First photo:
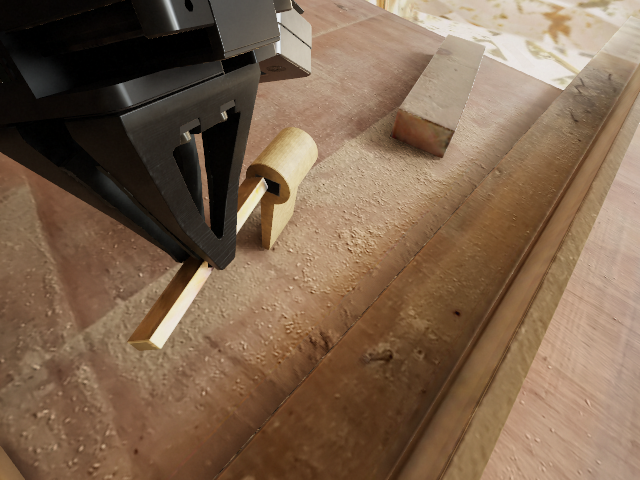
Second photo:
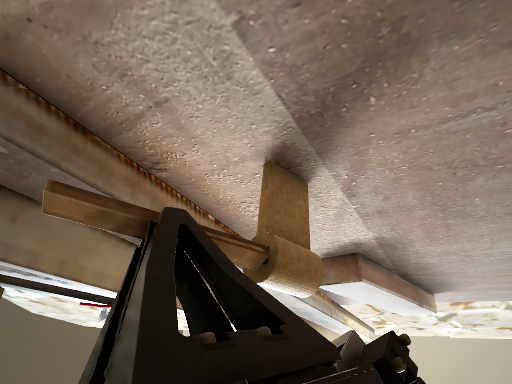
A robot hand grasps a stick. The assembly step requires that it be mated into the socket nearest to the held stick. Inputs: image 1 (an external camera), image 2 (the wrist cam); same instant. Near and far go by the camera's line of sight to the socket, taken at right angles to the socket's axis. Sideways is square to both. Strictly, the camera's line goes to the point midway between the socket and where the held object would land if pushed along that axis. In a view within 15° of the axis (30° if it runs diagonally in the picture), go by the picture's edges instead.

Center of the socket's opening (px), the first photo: (267, 185)
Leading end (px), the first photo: (257, 182)
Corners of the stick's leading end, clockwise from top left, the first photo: (245, 177), (263, 175), (269, 186), (251, 188)
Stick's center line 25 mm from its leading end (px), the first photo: (236, 212)
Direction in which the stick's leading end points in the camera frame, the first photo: [0.31, -0.72, 0.62]
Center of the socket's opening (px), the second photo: (259, 256)
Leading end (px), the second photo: (261, 258)
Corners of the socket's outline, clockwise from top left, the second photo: (250, 251), (269, 246), (268, 263), (249, 267)
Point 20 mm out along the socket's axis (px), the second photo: (230, 246)
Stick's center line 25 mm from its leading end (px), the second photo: (221, 246)
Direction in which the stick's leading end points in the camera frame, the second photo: [0.78, 0.34, 0.53]
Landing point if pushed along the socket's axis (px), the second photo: (265, 259)
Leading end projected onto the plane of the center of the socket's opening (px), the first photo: (259, 179)

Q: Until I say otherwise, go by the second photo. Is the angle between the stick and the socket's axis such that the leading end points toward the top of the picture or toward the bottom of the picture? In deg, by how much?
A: 3 deg up

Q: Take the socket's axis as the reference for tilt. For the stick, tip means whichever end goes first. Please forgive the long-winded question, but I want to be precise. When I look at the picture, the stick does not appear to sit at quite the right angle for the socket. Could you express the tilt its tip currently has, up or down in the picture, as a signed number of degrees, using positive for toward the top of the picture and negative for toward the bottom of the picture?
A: +3°

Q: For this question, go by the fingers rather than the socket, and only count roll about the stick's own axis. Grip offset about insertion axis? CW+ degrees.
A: -6°

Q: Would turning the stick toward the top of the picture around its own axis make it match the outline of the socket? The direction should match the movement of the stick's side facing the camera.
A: No

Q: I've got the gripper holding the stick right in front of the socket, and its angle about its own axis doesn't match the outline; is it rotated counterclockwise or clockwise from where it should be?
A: It's rotated 29° counterclockwise from where it should be.

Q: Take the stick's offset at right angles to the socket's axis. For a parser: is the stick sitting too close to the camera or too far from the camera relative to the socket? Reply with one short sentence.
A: It is too close to the camera.

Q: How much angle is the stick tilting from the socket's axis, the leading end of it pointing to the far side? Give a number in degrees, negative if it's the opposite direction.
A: -4

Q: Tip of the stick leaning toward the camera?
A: Yes

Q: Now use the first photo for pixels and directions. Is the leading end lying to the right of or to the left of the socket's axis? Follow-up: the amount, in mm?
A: 5.4 mm left

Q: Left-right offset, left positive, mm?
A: 5.4 mm
